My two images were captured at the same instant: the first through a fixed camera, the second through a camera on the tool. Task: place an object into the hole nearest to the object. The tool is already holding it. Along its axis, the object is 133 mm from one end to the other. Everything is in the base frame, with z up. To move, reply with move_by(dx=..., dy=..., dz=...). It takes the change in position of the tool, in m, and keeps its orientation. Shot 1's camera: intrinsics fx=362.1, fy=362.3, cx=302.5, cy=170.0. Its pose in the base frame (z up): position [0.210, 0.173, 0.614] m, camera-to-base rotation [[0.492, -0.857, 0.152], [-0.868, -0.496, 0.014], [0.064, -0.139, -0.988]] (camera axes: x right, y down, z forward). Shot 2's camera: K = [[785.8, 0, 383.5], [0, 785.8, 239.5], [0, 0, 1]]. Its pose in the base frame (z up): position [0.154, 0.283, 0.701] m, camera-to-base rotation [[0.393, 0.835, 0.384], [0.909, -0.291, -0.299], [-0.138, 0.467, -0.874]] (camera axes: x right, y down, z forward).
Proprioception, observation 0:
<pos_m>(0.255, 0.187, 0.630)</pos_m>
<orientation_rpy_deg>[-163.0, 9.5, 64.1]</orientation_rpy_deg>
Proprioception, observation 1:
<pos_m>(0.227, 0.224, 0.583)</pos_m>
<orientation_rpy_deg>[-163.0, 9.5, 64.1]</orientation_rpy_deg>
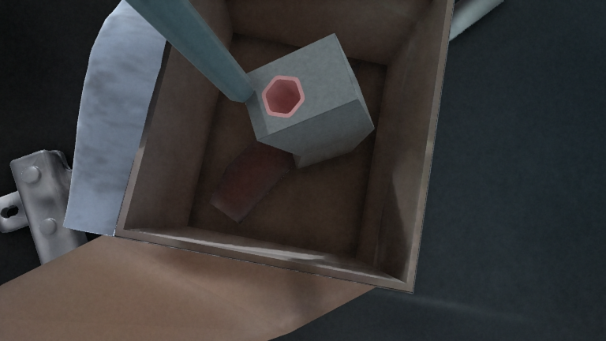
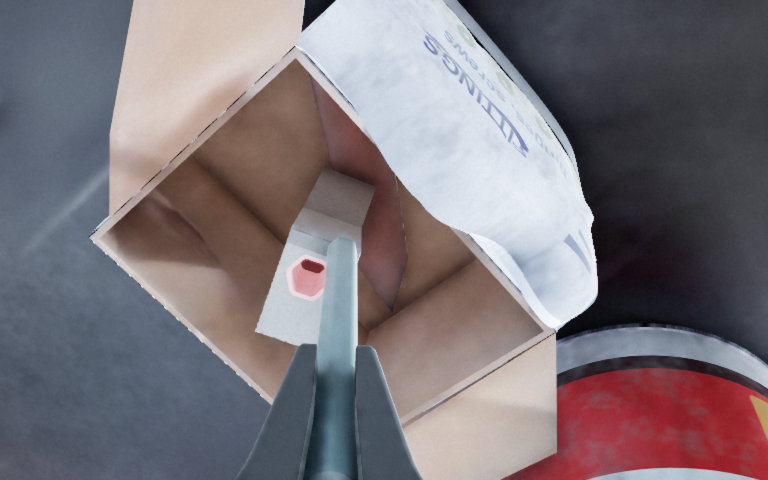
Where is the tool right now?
(0.227, 0.224, 0.583)

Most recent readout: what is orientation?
[-163.0, 9.5, 64.1]

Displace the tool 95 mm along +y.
move_by(dx=0.000, dy=0.095, dz=0.000)

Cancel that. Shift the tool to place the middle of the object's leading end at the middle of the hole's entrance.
move_by(dx=0.004, dy=-0.013, dz=0.002)
